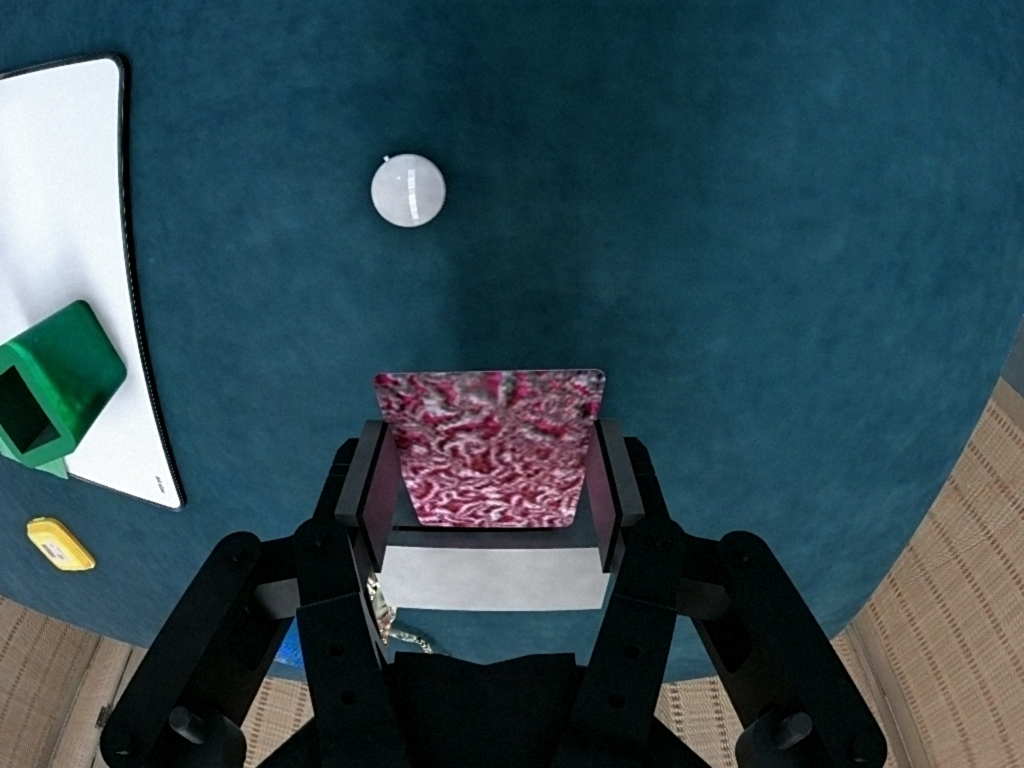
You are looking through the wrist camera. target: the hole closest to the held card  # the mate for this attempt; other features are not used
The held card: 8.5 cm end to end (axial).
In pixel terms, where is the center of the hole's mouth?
[471, 530]
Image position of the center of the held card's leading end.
[496, 526]
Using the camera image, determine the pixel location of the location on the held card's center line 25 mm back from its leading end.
[494, 495]
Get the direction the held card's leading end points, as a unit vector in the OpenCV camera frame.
[0.00, 0.66, 0.75]
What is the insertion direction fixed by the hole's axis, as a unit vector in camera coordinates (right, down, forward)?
[0.00, 0.83, 0.56]
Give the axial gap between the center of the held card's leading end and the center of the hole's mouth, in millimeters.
5 mm
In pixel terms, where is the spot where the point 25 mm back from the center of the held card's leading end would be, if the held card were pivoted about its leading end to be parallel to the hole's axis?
[494, 479]
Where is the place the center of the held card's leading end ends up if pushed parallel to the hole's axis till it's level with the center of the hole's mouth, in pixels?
[496, 535]
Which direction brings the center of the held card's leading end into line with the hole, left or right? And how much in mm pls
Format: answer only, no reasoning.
Left, 9 mm
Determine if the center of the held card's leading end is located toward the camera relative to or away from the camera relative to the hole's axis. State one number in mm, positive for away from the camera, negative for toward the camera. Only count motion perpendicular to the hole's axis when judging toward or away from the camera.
-3
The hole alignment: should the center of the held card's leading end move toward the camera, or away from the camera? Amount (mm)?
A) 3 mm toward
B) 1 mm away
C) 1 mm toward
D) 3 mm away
D
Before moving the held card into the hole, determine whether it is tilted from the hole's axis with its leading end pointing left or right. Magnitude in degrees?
Right, 1°
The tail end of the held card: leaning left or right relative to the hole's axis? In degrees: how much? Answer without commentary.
Left, 1°
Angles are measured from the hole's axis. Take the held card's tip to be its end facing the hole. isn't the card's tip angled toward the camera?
no
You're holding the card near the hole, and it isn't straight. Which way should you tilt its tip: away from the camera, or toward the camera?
toward
